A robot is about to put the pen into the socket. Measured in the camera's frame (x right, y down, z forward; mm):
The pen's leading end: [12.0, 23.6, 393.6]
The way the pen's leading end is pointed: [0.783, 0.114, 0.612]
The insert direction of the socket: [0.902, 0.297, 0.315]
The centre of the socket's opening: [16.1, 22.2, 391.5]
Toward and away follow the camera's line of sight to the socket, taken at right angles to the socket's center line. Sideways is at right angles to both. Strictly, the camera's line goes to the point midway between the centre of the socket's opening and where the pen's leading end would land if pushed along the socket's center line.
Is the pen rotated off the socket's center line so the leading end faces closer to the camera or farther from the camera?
farther
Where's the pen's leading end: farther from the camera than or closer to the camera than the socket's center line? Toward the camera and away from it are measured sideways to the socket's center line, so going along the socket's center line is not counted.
farther
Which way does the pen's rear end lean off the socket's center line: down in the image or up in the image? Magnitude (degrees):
down, 9°
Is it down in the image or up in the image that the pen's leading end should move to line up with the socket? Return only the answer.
up
